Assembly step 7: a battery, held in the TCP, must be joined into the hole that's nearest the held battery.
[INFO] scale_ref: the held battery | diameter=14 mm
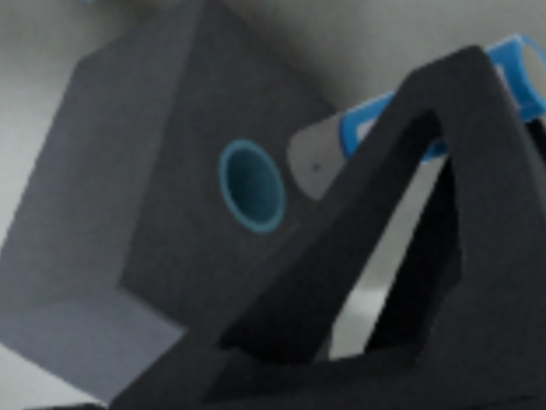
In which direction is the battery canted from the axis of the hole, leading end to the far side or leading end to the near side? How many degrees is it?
far side, 1°
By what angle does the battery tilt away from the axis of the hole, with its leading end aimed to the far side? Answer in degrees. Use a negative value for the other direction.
+1
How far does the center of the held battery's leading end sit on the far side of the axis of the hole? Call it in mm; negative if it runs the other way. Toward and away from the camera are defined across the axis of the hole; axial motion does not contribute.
+9
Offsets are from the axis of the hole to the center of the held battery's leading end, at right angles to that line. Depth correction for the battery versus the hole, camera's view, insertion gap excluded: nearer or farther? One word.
nearer
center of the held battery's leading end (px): x=306, y=168
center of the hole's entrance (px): x=253, y=185
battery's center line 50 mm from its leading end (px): x=537, y=71
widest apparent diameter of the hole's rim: 79 px
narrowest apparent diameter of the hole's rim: 48 px
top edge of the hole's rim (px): x=239, y=148
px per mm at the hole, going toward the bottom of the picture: 5.4
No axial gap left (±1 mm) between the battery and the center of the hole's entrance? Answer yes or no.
no
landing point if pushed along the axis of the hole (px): x=282, y=177
